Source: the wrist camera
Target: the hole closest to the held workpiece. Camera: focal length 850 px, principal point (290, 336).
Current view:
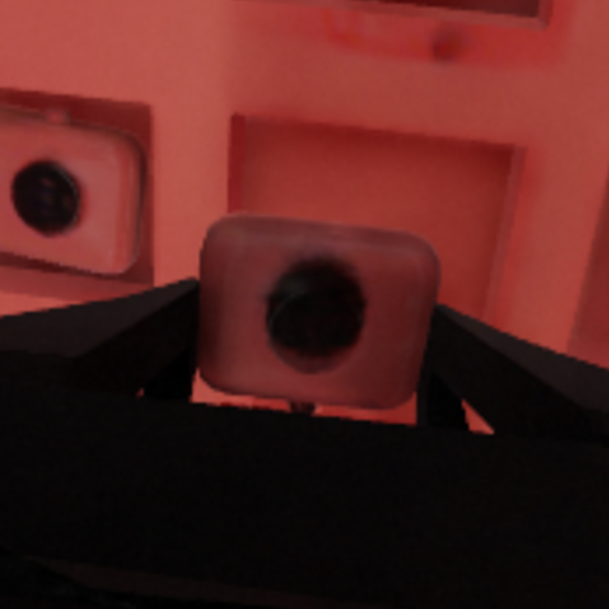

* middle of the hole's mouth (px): (364, 239)
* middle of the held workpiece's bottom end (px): (314, 305)
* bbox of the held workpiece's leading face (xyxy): [197, 204, 445, 395]
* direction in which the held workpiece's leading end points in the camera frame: [0.05, -0.51, 0.86]
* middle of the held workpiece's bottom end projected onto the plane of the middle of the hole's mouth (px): (332, 238)
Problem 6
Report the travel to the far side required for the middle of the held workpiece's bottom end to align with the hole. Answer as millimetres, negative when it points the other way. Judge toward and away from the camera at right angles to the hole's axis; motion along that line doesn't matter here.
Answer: -1.4
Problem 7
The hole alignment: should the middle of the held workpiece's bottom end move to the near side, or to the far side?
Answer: near side
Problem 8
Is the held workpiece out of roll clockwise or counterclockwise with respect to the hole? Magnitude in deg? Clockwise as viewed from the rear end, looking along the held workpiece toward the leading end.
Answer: clockwise, 1°
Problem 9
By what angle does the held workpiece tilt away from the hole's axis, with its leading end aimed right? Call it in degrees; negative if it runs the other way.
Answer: -6
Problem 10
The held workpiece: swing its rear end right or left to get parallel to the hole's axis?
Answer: left
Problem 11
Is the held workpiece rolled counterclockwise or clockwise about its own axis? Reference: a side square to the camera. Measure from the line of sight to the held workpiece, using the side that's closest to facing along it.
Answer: clockwise
